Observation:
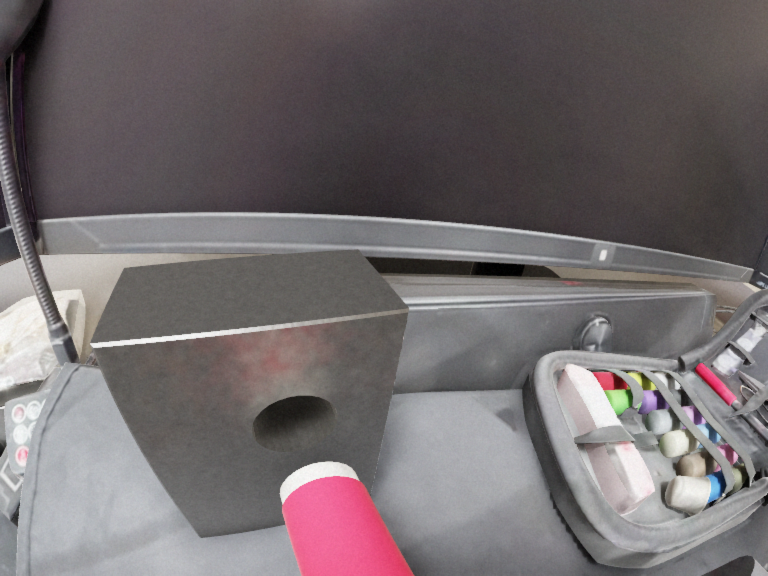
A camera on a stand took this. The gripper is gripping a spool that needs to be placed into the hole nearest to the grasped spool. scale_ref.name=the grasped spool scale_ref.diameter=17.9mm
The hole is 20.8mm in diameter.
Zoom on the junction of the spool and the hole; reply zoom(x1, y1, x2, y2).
zoom(120, 256, 440, 576)
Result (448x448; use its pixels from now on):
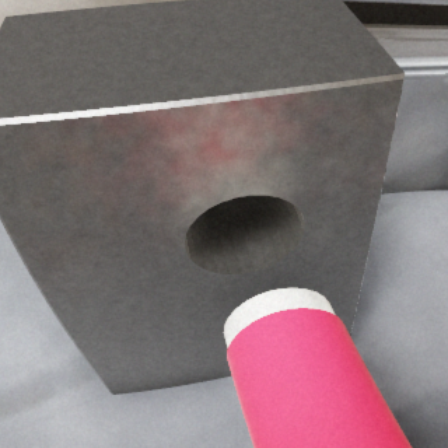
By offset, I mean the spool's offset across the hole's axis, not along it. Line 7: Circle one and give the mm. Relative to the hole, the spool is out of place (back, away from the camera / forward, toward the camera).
Back, away from the camera, 2.2 mm
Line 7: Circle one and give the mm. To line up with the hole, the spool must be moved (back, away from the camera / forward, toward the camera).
Forward, toward the camera, 2.2 mm
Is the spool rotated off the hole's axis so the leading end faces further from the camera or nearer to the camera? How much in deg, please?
Further, 9 degrees
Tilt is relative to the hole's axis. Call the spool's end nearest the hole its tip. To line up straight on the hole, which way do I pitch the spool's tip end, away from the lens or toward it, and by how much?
Toward the lens, 9°
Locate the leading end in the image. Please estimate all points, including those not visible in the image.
x=278, y=322
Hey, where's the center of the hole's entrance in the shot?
x=246, y=238
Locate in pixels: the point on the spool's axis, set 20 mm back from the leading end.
x=323, y=432
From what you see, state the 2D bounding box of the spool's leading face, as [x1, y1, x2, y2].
[223, 285, 330, 354]
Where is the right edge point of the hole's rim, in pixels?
x=304, y=221
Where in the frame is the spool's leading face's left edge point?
x=225, y=338
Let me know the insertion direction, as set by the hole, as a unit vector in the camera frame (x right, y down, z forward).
[-0.40, -0.48, 0.78]
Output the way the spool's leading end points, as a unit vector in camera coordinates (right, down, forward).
[-0.40, -0.33, 0.85]
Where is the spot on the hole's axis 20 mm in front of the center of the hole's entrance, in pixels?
x=280, y=339
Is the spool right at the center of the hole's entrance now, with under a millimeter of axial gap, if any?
No
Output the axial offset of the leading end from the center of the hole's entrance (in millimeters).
16.0 mm
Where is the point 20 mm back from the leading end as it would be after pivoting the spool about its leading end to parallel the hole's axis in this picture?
x=325, y=440
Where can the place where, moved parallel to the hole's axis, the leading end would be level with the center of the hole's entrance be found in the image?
x=251, y=244
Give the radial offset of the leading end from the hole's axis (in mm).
2.3 mm
